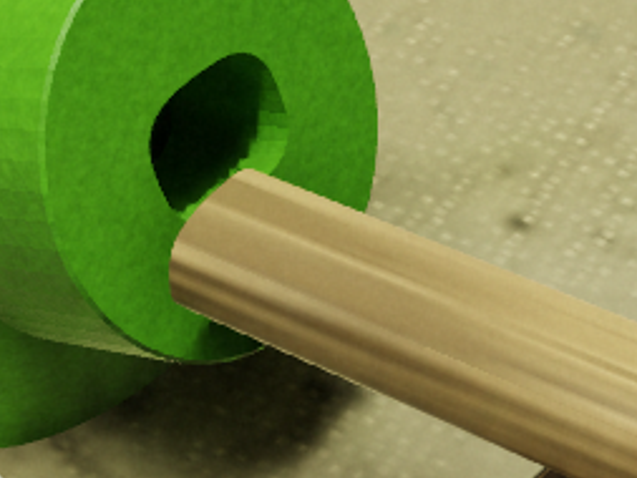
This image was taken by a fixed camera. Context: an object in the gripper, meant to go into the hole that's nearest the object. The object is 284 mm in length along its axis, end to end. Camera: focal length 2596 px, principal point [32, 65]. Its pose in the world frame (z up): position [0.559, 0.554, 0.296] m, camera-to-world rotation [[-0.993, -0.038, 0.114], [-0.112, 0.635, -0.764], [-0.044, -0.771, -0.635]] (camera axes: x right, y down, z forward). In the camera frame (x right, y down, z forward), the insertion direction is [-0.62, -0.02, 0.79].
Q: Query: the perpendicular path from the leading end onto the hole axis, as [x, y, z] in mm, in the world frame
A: [-3.7, -11.4, 8.1]
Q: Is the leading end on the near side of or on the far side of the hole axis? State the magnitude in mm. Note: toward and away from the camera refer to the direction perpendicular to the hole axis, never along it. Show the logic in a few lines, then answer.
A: Leading end at [214, 235], hole at [220, 136]
Gap along the axis ≈ 5.3 mm
Pushed straight in, it lands at [188, 232]
Its miss has a component of 22.6 px to the near side
Scale that way ≈ 5.31 px/mm
Offset = 22.6 / 5.31 = 4.3 mm
So: Near side, 4.3 mm
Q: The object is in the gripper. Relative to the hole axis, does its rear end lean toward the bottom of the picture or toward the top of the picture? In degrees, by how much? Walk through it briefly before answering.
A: Leading end at [214, 235]
50 mm back along its center line: [539, 372]
If it were straight, that would be at [489, 266]
The difference has a component of 105.2 px toward the bottom of the picture
At about 8.0 px/mm, that's 105.2 / 8.0 = 13.2 mm
Its rear end leans asin(13.2 / 50) = 15° that way, so its leading end points toward the top of the picture
So: Down, 15°
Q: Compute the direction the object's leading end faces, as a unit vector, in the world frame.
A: [0.86, -0.51, -0.05]
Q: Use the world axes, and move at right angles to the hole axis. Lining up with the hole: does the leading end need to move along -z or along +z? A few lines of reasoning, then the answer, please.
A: Move toward the bottom of the picture ≈ -13.8 mm, along [0.05, 0.67, -0.74]
Move to the far side ≈ 4.3 mm, along [-0.71, -0.50, -0.50]
z: -13.8 × -0.74 + 4.3 × -0.5 = 8.1 mm
So: +z
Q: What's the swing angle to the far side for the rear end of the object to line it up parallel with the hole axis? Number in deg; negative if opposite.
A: -20
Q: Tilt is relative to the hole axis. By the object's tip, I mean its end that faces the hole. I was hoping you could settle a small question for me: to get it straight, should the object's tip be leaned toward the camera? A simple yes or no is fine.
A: No
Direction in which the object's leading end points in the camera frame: [-0.80, -0.32, 0.52]
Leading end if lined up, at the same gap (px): [245, 138]
